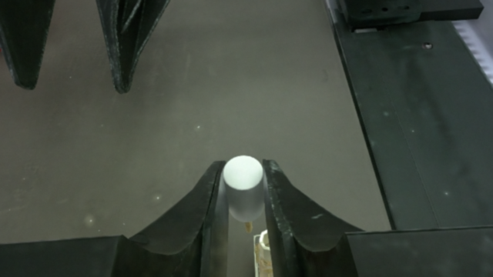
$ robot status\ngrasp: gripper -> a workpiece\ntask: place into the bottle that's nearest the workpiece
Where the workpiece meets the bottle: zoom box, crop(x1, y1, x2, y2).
crop(200, 170, 300, 270)
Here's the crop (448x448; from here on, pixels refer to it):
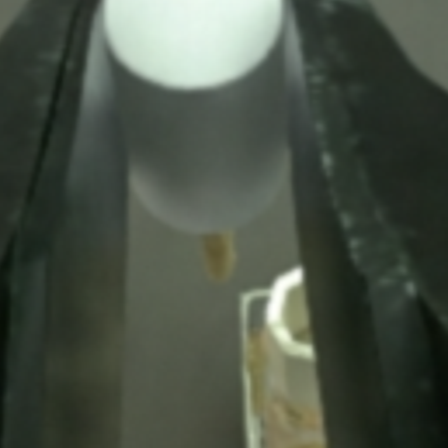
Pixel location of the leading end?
[220, 271]
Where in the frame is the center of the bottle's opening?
[316, 311]
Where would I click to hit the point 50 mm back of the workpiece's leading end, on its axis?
[195, 39]
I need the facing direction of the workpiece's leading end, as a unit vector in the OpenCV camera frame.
[0.05, 0.60, 0.80]
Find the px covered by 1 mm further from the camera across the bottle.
9.0
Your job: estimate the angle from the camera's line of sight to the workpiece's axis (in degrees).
22.5°
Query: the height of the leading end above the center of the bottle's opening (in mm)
3 mm
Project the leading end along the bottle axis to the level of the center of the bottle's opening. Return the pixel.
[221, 281]
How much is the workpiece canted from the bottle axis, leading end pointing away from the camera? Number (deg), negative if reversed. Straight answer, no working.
-0.7
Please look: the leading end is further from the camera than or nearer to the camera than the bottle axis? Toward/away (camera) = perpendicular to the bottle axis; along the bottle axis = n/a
Further
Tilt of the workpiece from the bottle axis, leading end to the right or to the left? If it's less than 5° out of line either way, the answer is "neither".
neither
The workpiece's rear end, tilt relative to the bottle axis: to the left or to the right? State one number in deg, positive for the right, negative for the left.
0.8
